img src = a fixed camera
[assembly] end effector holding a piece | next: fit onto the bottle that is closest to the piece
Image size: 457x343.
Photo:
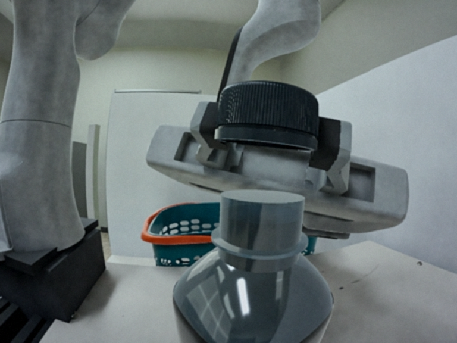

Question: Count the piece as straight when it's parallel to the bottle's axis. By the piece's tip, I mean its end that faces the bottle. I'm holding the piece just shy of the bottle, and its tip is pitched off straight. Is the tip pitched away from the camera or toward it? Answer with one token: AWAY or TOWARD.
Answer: AWAY
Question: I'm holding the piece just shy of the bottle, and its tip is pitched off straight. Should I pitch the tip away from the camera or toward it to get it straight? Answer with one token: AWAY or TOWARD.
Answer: TOWARD
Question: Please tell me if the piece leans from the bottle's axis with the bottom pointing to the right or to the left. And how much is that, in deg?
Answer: Left, 4°
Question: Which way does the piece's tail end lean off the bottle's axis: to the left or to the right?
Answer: Right
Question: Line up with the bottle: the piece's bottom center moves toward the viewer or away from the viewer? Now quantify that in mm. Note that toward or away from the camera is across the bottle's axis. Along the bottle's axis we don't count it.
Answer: Unclear from this view: probably between 8.0 mm toward and 4.0 mm away. A closer look or another angle would help.
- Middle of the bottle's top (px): (262, 195)
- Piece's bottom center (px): (265, 145)
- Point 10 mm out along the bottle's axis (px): (264, 169)
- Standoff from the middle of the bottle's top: 19.2 mm
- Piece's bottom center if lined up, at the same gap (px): (264, 145)
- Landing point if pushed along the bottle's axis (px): (263, 195)
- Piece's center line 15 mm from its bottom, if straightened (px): (266, 107)
